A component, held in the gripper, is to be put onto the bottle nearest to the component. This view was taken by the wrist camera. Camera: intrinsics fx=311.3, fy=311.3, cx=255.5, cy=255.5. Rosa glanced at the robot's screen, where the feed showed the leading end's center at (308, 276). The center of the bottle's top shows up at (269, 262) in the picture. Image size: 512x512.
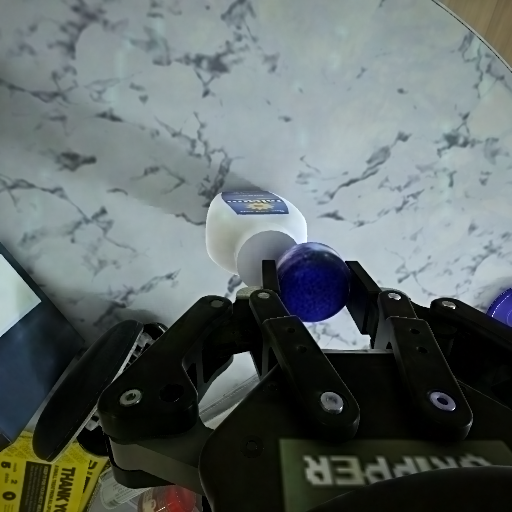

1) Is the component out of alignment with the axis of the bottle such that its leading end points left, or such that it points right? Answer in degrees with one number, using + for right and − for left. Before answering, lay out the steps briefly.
Leading end at (308, 276)
10 mm back along its center line: (311, 285)
If it were straight, that would be at (314, 284)
The difference has a component of 2.2 px left
At about 1.9 px/mm, that's 2.2 / 1.9 = 1.2 mm
Its tail end leans asin(1.2 / 10) = 7° that way, so its leading end points right
Final answer: 7
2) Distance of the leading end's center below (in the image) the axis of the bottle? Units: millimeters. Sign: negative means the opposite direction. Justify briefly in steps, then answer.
Leading end at (308, 276), bottle at (269, 262)
Gap along the axis ≈ 7.9 mm
Pushed straight on, it lands at (304, 271)
Its miss has a component of 10.7 px down in the image
Scale that way ≈ 1.68 px/mm
Offset = 10.7 / 1.68 = 6.4 mm
Final answer: 6.4
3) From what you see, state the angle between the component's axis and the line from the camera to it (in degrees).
27 degrees
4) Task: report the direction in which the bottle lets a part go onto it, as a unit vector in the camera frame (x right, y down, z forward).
[-0.13, -0.32, 0.94]
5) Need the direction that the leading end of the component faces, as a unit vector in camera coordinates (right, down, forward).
[-0.02, -0.36, 0.93]
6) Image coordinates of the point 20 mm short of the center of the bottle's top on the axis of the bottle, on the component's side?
(276, 276)
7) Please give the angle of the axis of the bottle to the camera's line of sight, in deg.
22 degrees
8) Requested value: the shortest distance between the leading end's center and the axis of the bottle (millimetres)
20.9 mm
